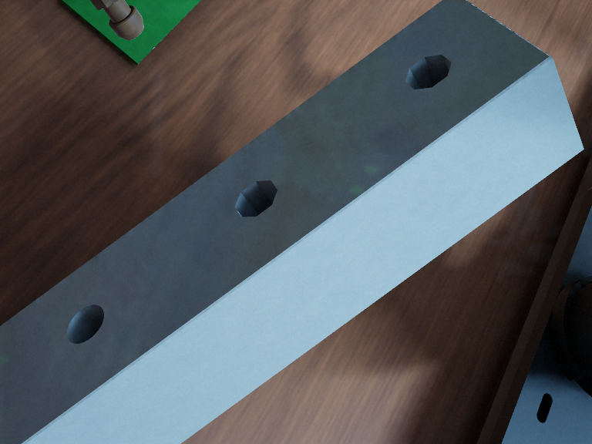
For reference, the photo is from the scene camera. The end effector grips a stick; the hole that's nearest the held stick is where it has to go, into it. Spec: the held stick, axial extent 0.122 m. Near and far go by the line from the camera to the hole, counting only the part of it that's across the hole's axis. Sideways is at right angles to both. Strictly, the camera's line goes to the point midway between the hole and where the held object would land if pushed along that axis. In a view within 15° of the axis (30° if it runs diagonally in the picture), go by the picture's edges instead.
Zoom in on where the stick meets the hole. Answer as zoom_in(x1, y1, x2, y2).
zoom_in(40, 0, 350, 310)
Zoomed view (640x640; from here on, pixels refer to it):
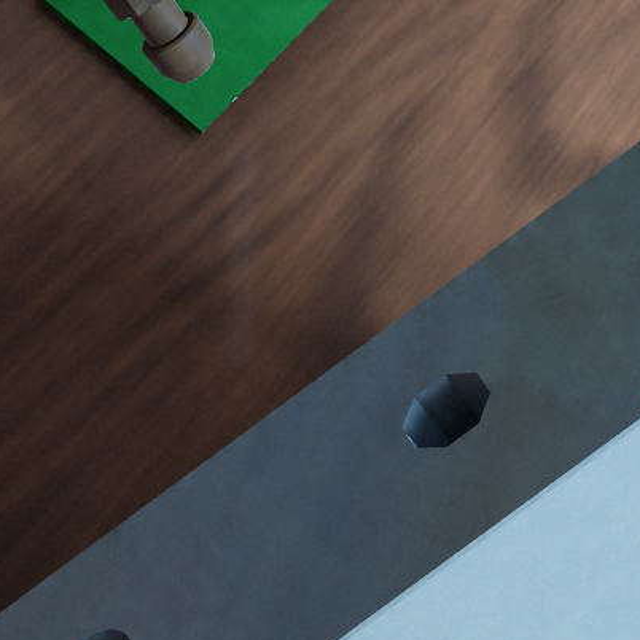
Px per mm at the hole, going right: 6.7
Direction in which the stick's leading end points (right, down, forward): [0.44, 0.63, 0.63]
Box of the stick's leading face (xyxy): [172, 50, 219, 88]
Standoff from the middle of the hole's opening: 6.61 cm
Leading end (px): (195, 69)
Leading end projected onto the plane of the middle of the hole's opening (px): (449, 394)
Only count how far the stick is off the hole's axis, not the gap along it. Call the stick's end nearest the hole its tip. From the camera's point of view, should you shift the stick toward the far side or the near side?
The near side
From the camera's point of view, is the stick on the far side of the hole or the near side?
The far side
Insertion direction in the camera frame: [0.45, 0.59, 0.67]
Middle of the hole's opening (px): (445, 410)
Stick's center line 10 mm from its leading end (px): (149, 5)
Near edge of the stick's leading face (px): (203, 78)
